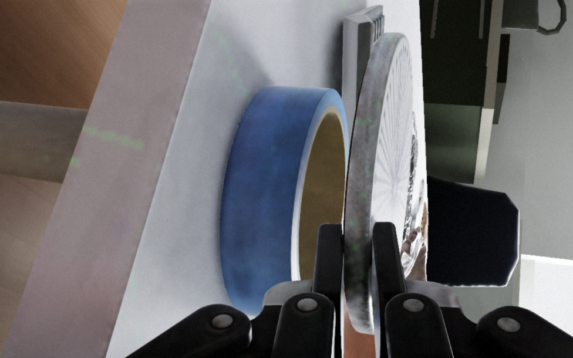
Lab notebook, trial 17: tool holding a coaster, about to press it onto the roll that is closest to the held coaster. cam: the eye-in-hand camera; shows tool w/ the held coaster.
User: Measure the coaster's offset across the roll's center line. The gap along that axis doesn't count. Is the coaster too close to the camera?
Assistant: Yes.
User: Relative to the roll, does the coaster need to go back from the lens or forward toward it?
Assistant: Back from the lens, 27 mm.
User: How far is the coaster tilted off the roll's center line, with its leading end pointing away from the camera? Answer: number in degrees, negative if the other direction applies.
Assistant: 0
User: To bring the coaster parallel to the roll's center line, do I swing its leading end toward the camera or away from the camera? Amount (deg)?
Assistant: 0 deg
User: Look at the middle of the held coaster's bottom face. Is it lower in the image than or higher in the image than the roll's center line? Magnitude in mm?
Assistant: higher, 11 mm
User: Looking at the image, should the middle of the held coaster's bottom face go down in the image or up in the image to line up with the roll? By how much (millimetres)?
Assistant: down, 11 mm
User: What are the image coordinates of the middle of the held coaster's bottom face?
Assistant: [372, 183]
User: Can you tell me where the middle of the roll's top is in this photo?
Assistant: [325, 207]
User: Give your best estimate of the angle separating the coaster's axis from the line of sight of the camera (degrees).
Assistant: 81 deg
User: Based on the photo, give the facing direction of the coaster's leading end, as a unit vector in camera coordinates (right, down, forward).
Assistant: [-0.95, -0.09, 0.29]
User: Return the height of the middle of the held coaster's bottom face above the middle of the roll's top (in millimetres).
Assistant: 23 mm
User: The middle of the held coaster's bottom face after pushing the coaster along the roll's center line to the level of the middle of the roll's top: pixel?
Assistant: [311, 177]
